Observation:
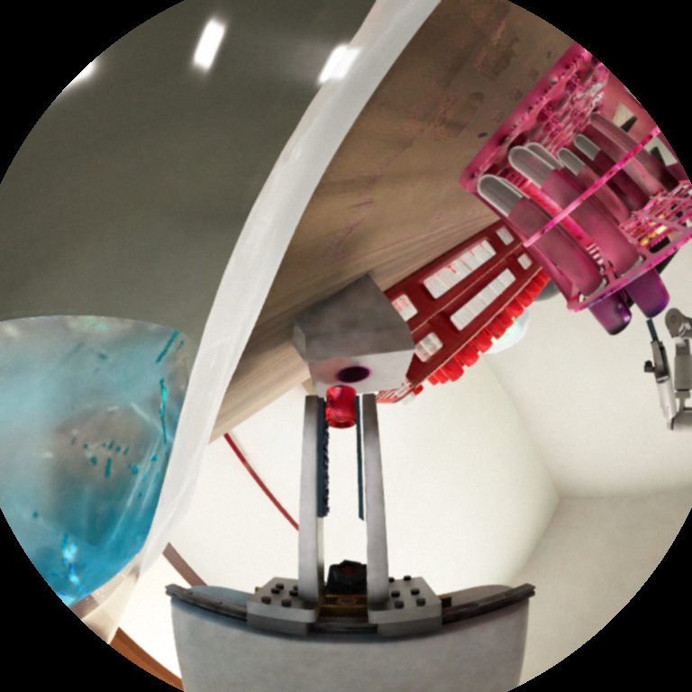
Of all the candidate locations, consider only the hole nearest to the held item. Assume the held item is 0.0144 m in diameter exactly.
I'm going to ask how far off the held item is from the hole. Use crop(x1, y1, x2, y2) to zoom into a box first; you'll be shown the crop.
crop(290, 330, 390, 430)
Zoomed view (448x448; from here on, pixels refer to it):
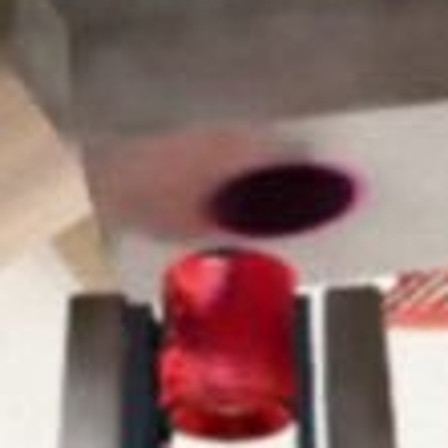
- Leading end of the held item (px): (229, 280)
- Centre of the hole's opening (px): (282, 202)
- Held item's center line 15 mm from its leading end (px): (229, 409)
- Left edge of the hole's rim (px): (207, 213)
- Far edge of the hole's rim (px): (285, 235)
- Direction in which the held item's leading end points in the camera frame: [-0.01, -0.78, 0.63]
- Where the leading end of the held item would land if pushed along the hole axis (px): (221, 219)
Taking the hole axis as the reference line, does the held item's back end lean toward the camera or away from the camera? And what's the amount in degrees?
Toward, 5 degrees
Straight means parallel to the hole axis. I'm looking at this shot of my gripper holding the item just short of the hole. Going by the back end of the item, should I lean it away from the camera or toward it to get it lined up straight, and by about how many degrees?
Away from the camera, 5°
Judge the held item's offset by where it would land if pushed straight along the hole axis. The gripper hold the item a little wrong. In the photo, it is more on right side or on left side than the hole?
Left side
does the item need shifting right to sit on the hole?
yes
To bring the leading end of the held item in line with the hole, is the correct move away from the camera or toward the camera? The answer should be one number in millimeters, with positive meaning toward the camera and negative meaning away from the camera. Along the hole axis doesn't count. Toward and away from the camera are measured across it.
+2
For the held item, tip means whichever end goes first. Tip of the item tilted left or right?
Right
